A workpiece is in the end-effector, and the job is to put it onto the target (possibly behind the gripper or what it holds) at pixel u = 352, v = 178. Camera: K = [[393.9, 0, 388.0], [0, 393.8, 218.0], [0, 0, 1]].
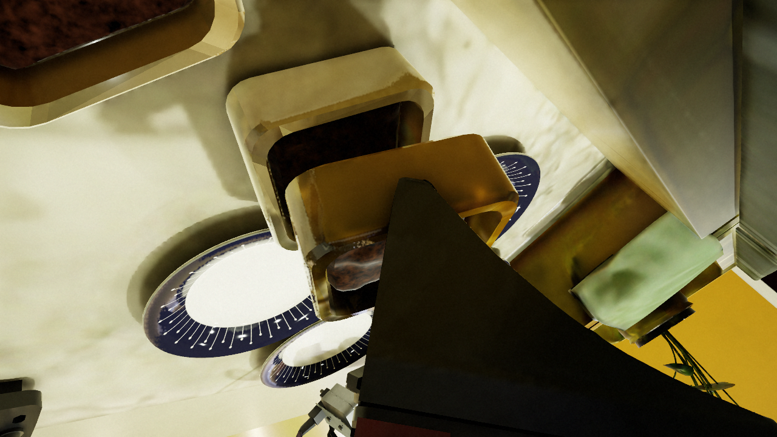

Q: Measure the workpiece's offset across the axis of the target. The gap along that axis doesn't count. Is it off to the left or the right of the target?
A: right
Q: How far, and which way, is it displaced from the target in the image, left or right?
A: 6.1 mm right
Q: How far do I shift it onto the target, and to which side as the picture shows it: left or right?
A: 6.1 mm to the left
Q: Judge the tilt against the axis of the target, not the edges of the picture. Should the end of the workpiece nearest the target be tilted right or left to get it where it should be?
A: left
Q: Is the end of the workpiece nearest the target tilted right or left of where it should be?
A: right
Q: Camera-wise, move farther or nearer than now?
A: Nearer
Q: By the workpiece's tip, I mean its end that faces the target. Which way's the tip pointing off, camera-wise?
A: Toward the camera.
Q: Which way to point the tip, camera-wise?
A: Away from the camera.
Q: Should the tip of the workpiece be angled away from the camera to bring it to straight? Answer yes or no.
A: yes
